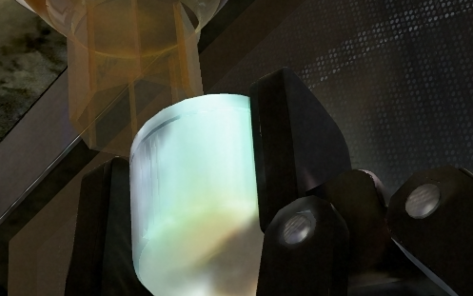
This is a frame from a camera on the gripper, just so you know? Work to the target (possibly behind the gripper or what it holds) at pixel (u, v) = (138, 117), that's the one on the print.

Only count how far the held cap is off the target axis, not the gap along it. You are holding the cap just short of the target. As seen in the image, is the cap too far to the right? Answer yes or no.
Yes

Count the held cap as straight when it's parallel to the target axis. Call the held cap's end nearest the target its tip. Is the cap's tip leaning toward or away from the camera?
It's leaning away from the camera.

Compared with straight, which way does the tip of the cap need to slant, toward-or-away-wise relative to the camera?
Toward the camera

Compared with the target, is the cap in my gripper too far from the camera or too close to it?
It's too close to the camera.
